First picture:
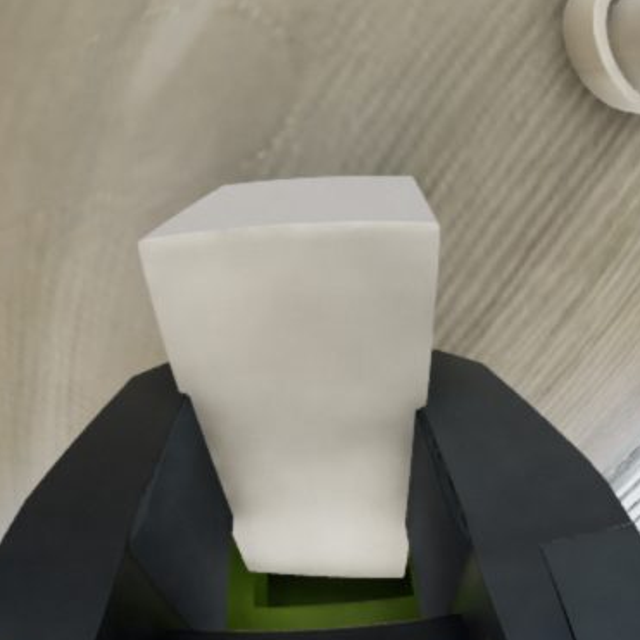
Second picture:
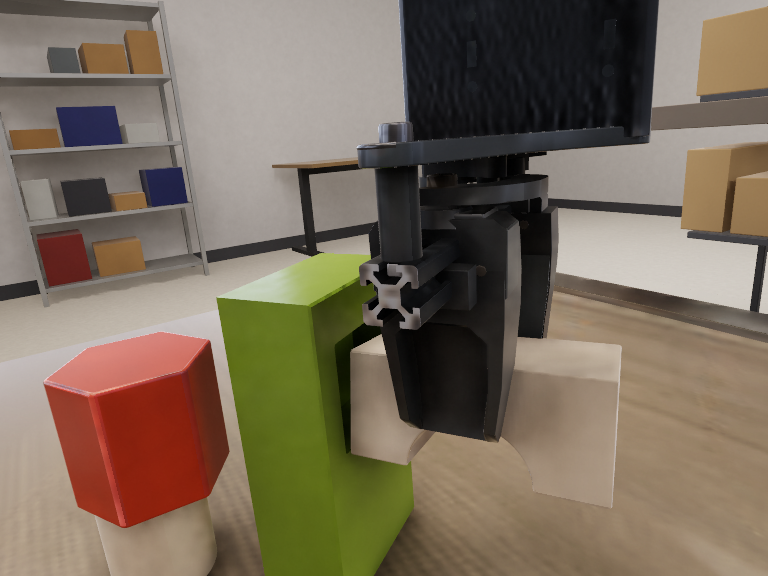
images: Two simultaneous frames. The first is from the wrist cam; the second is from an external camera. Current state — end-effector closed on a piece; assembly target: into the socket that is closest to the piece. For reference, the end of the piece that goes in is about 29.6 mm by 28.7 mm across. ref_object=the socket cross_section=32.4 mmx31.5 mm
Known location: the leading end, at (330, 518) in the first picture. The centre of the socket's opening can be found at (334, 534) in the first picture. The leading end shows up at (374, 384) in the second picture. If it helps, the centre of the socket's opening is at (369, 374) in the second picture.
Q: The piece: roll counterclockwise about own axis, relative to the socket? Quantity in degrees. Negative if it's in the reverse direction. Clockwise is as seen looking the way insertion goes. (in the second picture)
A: -8
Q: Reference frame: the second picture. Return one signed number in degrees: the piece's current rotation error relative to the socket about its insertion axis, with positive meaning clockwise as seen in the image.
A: 8
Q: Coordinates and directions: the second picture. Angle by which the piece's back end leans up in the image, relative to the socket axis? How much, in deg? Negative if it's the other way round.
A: +1
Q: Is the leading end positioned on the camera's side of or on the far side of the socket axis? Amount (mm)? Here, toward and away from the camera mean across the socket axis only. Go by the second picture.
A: 2 mm to the far side
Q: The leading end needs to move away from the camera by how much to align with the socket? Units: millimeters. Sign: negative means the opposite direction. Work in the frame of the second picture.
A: -2
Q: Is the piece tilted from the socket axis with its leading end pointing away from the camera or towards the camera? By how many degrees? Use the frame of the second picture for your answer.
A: 0°
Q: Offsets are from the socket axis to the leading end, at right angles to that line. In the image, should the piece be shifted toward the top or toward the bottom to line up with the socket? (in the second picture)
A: Toward the top
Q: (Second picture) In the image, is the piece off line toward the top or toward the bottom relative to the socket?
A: Toward the bottom
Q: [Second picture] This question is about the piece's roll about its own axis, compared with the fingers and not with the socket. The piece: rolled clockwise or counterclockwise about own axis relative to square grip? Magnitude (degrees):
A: 7° clockwise
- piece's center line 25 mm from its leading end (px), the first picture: (321, 430)
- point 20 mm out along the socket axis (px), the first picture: (329, 467)
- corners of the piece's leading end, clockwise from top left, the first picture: (272, 466), (400, 469), (404, 581), (248, 574)
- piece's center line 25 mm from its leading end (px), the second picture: (458, 397)
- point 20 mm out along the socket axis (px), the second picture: (436, 384)
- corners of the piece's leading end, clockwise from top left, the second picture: (346, 349), (394, 324), (396, 413), (349, 454)
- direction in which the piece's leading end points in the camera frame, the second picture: [-0.90, -0.05, 0.43]
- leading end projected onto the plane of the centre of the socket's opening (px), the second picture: (371, 384)
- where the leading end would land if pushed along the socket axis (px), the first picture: (331, 521)
